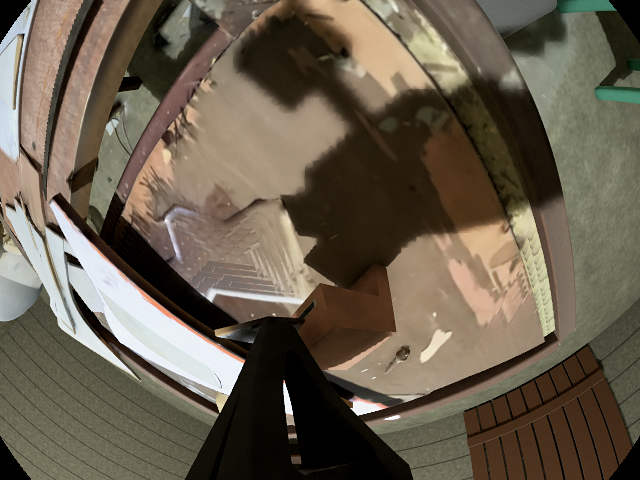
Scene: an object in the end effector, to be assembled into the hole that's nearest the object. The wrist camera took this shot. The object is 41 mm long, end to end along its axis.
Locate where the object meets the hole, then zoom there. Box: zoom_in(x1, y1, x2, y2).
zoom_in(200, 270, 370, 440)
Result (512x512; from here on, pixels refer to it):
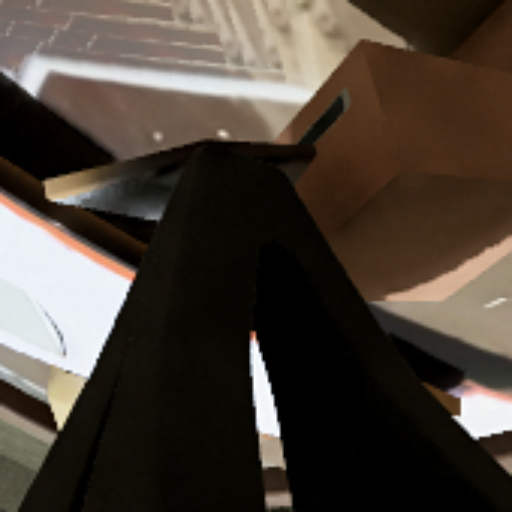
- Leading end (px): (299, 179)
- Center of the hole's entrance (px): (302, 146)
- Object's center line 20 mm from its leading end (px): (186, 187)
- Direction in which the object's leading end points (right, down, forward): [0.77, 0.13, 0.63]
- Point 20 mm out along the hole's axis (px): (191, 127)
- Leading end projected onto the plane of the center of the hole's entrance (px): (311, 181)
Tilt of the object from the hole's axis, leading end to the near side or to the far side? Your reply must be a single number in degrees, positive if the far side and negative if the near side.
5.1
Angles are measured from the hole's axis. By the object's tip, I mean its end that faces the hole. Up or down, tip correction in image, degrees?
Down 10.2°
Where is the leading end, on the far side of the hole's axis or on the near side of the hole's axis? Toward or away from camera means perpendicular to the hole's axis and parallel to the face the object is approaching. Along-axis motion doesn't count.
Near side
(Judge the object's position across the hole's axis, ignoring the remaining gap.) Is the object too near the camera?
Yes
